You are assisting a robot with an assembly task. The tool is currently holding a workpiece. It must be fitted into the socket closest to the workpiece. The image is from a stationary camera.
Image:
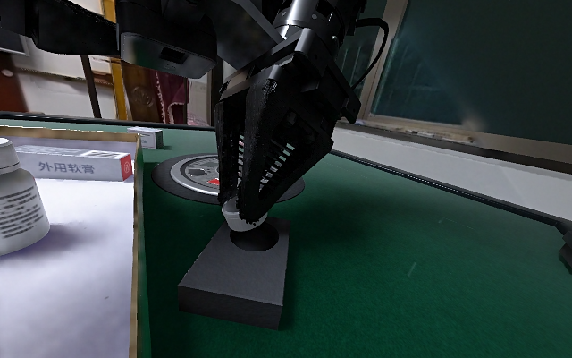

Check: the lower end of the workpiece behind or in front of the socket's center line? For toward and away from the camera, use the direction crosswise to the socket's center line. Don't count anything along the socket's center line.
behind
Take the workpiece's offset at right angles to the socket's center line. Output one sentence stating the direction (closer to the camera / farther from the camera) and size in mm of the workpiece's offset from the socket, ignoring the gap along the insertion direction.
The workpiece is 8.0 mm farther from the camera.
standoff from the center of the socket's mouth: 0.75 cm
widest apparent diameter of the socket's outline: 49 px
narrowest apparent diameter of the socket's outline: 31 px
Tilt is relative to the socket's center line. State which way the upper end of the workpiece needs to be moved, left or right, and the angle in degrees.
Right, 22 degrees
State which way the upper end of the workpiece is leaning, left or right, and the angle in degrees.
Left, 22 degrees
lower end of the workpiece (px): [248, 218]
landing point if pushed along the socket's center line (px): [247, 226]
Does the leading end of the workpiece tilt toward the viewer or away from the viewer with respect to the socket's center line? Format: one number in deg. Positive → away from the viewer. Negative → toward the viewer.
1
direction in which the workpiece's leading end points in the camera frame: [0.21, 0.90, 0.39]
